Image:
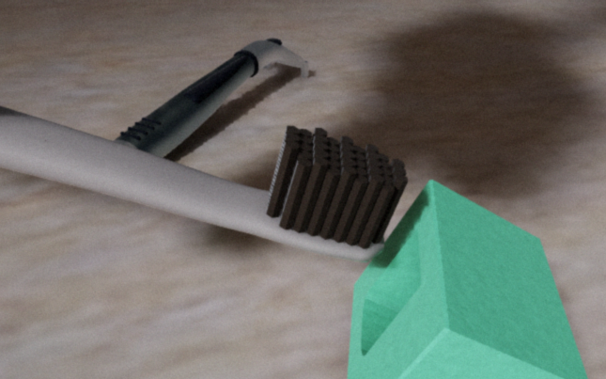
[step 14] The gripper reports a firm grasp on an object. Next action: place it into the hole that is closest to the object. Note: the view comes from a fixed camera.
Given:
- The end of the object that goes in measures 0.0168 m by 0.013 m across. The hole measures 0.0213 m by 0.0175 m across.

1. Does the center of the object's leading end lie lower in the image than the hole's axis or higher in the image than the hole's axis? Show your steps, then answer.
Leading end at (395,213), hole at (388,293)
Gap along the axis ≈ 6.6 mm
Pushed straight in, it lands at (427,229)
Its miss has a component of 73.8 px toward the top of the picture
Scale that way ≈ 5.49 px/mm
Offset = 73.8 / 5.49 = 13.4 mm
Answer: Higher
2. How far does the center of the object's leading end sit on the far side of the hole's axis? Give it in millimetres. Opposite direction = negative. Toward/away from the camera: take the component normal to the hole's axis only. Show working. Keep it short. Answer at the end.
Leading end at (395,213), hole at (388,293)
Gap along the axis ≈ 6.6 mm
Pushed straight in, it lands at (427,229)
Its miss has a component of 8.2 px to the near side
Scale that way ≈ 1.89 px/mm
Offset = 8.2 / 1.89 = 4.3 mm
Answer: -4.3
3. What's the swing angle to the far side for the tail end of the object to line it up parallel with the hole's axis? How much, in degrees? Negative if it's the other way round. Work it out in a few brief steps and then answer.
If it were straight, the object would be seen about 73° from end-on
It's seen about 74° from end-on
Its tail end leans 74 - 73 = 1° to the far side, so its leading end points to the near side
Answer: -1
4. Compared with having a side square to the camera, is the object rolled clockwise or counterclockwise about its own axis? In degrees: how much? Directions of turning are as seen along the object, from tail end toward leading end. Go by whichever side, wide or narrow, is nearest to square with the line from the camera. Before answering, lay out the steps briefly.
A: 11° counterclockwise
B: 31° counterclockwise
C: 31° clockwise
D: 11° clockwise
Across its leading end, its midline runs from (379,249) to (413,173)
Square to the camera, that would run from (383,259) to (407,166)
So it's rolled about 31° clockwise
Answer: C
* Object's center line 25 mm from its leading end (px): (246,172)
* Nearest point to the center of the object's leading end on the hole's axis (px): (357,279)
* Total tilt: 11°
